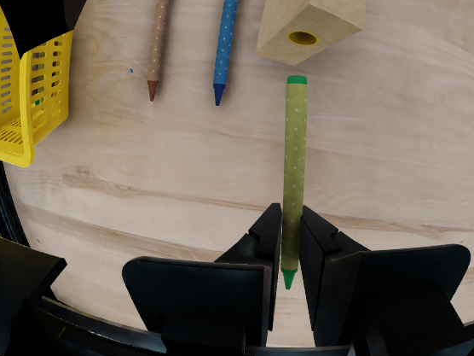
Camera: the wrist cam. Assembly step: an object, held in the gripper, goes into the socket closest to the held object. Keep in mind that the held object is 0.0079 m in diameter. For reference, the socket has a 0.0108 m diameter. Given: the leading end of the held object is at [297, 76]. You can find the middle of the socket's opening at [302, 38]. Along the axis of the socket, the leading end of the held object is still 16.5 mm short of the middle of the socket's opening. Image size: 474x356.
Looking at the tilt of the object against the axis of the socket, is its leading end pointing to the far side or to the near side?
Near side
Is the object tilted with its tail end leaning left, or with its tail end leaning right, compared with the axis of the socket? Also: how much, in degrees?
7° right
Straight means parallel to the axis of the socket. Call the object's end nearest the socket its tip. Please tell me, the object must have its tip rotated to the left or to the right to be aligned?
To the right.
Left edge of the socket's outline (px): [288, 36]
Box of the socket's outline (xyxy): [288, 31, 316, 44]
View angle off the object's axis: 81°
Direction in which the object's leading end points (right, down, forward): [0.02, -0.96, -0.29]
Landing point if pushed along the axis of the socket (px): [302, 38]
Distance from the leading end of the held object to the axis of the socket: 0.1 mm
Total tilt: 12°
